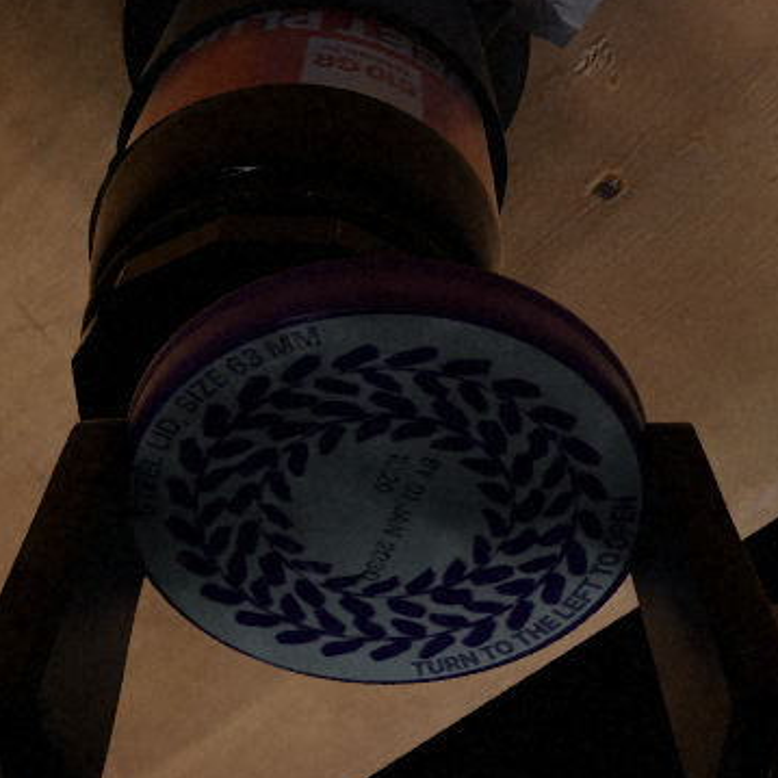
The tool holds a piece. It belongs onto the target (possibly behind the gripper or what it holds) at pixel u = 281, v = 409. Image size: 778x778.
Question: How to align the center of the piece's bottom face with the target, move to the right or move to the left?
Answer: Left
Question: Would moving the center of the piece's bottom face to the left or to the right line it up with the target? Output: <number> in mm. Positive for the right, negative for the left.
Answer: -15.0
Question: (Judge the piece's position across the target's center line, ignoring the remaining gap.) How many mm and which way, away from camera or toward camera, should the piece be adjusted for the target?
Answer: 4.2 mm away from the camera.
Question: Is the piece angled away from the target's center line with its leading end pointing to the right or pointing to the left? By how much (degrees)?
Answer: Right, 1 degree
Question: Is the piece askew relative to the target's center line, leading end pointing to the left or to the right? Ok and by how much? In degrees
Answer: Right, 1 degree
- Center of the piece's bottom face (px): (387, 468)
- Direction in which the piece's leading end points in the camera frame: [-0.01, -0.46, 0.89]
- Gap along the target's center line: 13.9 mm
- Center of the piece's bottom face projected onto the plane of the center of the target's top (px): (388, 393)
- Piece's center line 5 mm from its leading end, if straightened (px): (387, 499)
